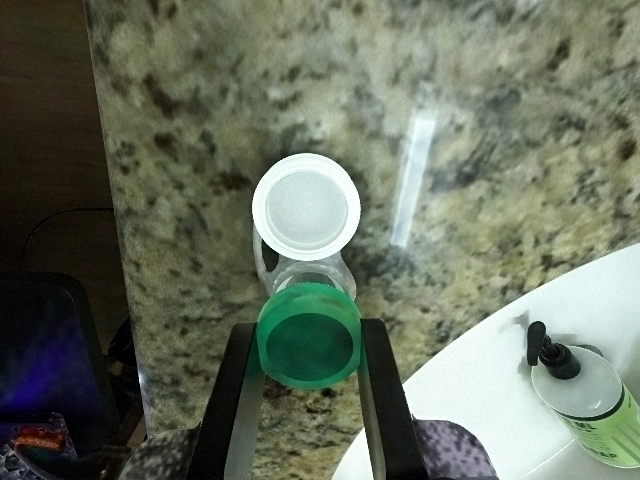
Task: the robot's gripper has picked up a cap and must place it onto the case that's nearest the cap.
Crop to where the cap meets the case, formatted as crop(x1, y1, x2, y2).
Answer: crop(230, 230, 400, 400)
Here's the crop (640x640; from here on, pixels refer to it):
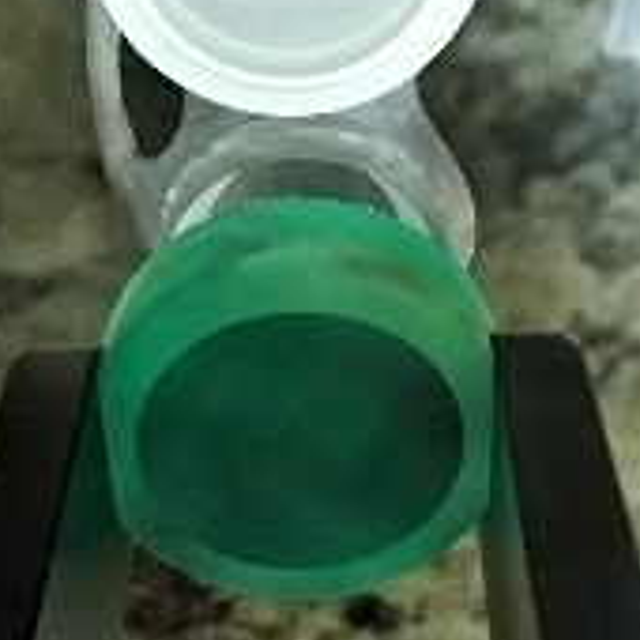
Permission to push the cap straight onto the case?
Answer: Yes. It's lined up and straight, so push it straight on.
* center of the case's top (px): (302, 281)
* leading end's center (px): (301, 365)
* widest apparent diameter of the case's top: 304 px
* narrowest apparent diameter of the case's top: 254 px
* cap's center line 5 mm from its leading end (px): (301, 408)
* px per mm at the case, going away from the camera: 9.5
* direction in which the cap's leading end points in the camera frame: [-0.03, -0.38, 0.92]
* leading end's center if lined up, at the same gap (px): (299, 367)
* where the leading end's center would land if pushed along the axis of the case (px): (303, 280)
